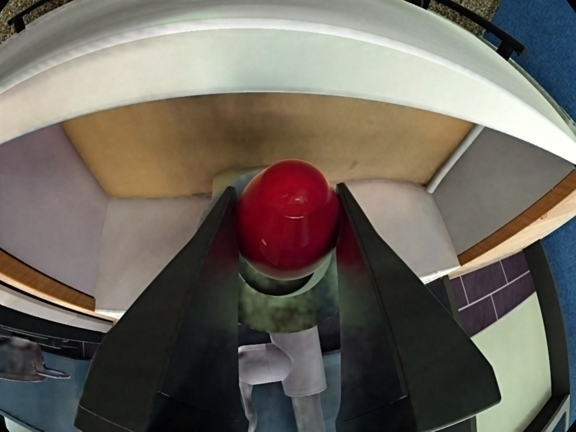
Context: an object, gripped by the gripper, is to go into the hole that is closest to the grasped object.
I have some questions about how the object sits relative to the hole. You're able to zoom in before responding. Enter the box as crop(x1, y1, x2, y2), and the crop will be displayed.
crop(180, 140, 390, 350)
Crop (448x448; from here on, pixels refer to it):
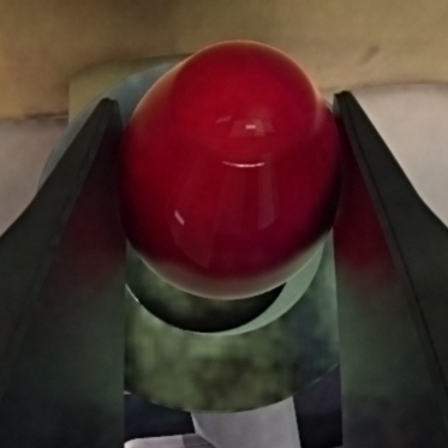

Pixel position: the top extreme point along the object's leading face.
(224, 107)

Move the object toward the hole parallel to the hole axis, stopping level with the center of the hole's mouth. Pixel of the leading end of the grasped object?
(221, 203)

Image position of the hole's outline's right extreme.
(325, 226)

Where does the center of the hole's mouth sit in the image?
(218, 224)

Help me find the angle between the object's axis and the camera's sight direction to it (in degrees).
20°

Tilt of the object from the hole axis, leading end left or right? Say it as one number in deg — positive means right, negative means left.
+3

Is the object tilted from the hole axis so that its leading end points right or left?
right

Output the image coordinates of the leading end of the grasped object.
(224, 197)

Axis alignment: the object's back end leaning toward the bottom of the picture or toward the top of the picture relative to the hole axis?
up

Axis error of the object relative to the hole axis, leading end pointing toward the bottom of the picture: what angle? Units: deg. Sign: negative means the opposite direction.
+6

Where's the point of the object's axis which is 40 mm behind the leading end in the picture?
(247, 88)

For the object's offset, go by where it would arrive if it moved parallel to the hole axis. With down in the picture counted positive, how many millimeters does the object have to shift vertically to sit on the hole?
4.3 mm

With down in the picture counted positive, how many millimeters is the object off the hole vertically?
-4.3 mm

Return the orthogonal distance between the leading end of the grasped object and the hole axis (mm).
4.3 mm

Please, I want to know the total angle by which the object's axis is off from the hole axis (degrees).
7°
